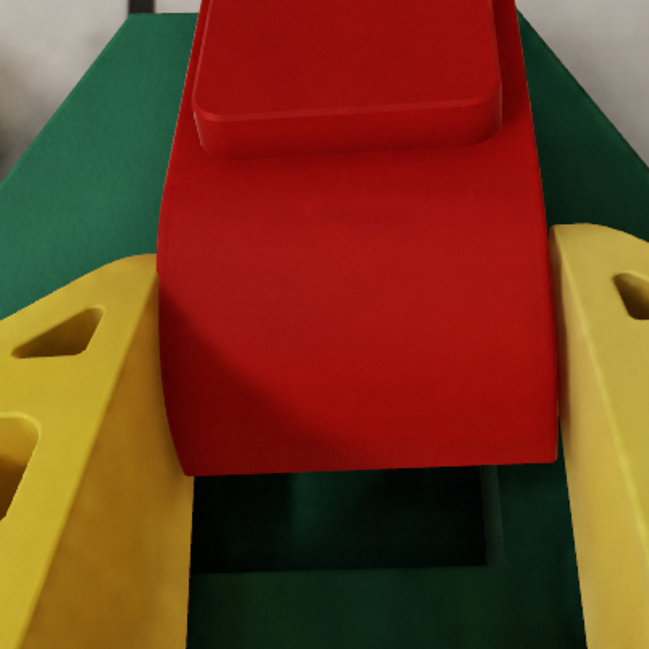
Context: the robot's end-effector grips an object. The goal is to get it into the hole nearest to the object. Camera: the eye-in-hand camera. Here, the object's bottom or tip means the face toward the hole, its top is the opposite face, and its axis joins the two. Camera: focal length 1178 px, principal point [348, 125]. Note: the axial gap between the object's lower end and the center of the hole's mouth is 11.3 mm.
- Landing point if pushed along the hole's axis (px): [367, 299]
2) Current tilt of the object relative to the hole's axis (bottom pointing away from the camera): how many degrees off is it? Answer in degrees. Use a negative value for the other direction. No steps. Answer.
-20
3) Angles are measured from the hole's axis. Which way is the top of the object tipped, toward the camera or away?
away
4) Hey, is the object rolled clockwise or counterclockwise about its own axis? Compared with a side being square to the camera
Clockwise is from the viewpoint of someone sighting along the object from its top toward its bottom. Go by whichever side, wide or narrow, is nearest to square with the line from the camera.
Clockwise
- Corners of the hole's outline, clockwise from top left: [185, 130], [466, 124], [505, 565], [165, 574]
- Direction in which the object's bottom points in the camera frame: [0.10, 0.75, 0.65]
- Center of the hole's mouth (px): [330, 327]
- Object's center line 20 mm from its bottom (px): [349, 106]
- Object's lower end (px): [369, 258]
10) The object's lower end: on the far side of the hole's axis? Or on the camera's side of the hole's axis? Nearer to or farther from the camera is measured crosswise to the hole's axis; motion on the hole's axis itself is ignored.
Far side
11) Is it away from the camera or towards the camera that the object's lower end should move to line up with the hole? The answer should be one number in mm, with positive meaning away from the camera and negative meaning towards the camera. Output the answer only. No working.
-3.3
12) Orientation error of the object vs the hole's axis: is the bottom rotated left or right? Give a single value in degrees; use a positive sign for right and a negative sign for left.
7
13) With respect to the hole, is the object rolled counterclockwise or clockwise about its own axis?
Clockwise
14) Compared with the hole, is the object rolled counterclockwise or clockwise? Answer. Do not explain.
Clockwise
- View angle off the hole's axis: 19°
